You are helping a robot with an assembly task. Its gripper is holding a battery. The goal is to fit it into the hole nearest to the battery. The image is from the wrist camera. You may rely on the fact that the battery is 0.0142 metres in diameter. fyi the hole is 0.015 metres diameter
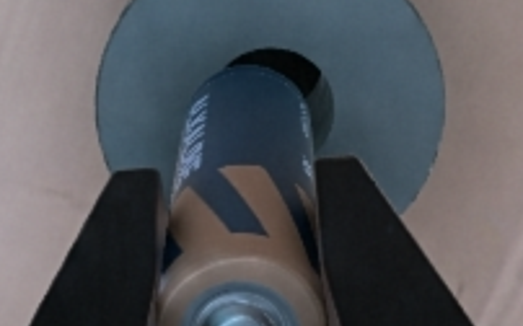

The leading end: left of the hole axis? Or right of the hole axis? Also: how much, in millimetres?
Left, 2.7 mm

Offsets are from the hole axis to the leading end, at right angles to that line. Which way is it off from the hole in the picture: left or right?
Left

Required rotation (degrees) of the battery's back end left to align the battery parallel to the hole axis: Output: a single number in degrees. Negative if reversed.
0

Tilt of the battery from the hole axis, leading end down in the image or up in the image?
Up
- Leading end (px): (247, 122)
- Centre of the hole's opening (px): (271, 110)
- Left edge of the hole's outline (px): (207, 110)
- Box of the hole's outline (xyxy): [207, 47, 334, 171]
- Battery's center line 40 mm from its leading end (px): (241, 283)
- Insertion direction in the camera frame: [-0.03, -0.23, 0.97]

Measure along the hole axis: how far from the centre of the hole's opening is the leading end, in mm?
Unclear when looking along the axis: about 0 to 16 mm. A look from the side would settle it.
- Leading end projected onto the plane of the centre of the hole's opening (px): (247, 109)
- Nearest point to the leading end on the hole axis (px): (271, 123)
